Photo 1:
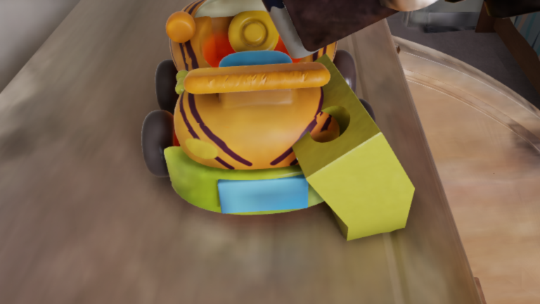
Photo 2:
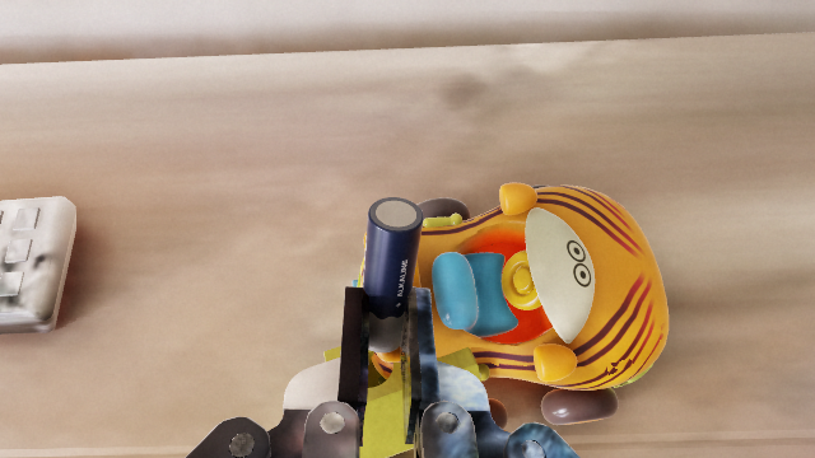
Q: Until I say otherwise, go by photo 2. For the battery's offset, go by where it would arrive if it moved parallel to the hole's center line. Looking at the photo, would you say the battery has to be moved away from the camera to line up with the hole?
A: Yes

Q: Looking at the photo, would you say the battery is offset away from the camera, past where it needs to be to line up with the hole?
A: No

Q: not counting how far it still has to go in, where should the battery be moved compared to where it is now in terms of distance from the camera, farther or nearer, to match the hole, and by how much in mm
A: farther, 9.1 mm

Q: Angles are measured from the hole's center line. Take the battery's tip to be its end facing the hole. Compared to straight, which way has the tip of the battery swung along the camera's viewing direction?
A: Away from the camera

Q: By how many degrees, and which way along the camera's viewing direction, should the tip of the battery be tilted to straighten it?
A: 8° toward the camera

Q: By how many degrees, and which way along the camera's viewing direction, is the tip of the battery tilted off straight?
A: 8° away from the camera

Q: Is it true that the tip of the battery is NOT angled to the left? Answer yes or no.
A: no

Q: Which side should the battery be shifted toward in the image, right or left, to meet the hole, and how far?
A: Left, 6.5 mm
